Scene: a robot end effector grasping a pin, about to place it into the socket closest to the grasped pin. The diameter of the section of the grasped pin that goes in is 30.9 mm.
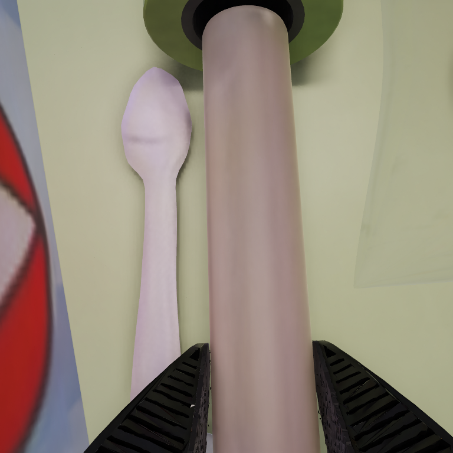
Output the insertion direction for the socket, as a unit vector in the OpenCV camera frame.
[-0.03, -0.97, 0.23]

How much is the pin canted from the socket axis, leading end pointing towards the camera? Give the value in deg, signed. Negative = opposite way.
-1.4

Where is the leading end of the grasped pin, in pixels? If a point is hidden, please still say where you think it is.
(244, 32)

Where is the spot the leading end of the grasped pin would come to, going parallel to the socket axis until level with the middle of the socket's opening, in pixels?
(244, 28)

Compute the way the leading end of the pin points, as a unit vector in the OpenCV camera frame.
[-0.04, -0.97, 0.25]

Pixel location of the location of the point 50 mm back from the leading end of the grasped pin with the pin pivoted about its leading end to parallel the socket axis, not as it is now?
(250, 165)

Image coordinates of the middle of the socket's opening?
(242, 23)

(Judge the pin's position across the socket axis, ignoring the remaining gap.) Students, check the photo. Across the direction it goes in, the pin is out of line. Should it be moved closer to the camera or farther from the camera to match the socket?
Closer

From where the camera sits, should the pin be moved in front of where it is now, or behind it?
in front

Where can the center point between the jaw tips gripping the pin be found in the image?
(260, 347)

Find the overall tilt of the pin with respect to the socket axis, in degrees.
1.5 degrees
